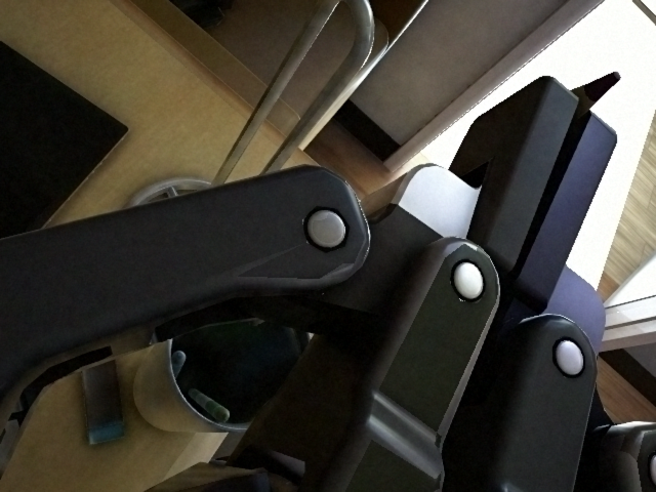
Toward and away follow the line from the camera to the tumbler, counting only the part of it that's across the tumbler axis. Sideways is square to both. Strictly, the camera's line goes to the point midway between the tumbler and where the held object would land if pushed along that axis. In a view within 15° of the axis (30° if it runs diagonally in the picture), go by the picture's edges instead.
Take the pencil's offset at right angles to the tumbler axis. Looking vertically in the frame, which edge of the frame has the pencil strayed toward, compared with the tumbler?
The top edge
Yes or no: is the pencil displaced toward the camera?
Yes
